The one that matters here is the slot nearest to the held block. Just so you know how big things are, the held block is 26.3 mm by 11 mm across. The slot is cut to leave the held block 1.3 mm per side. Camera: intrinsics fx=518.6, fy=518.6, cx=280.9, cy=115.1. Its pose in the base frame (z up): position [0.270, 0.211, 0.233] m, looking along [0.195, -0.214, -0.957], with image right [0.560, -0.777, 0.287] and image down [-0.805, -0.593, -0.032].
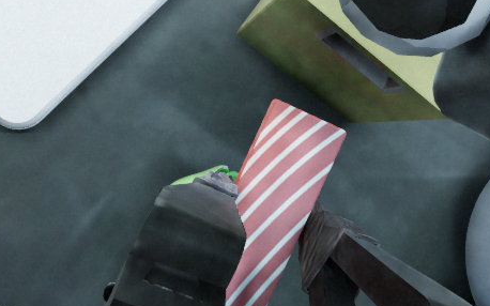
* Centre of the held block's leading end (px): (310, 114)
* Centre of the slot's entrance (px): (360, 62)
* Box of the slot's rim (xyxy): [321, 32, 400, 89]
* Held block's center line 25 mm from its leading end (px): (279, 181)
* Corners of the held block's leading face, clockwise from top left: (273, 97), (276, 98), (348, 131), (341, 128)
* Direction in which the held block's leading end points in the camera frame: [0.42, -0.91, -0.02]
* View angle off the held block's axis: 89.7°
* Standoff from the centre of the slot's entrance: 25.2 mm
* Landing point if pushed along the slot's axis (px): (350, 55)
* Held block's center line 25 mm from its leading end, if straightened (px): (268, 175)
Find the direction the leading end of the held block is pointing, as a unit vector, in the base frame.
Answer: [0.96, 0.22, 0.17]
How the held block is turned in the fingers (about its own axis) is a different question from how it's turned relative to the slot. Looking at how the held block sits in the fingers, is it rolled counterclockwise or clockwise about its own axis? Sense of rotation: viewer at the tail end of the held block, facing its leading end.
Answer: Counterclockwise
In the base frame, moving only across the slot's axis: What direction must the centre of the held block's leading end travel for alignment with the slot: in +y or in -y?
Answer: -y
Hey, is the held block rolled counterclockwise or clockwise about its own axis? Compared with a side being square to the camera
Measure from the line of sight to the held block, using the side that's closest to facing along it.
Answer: Clockwise
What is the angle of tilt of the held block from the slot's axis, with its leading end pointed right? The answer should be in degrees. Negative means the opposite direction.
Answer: -9.4
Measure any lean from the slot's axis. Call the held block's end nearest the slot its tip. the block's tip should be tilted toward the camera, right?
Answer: no
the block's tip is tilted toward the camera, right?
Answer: yes
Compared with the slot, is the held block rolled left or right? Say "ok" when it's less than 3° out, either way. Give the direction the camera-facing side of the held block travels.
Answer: Left
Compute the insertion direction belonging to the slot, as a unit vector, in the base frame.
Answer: [1.00, 0.00, 0.00]
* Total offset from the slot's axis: 4.2 mm
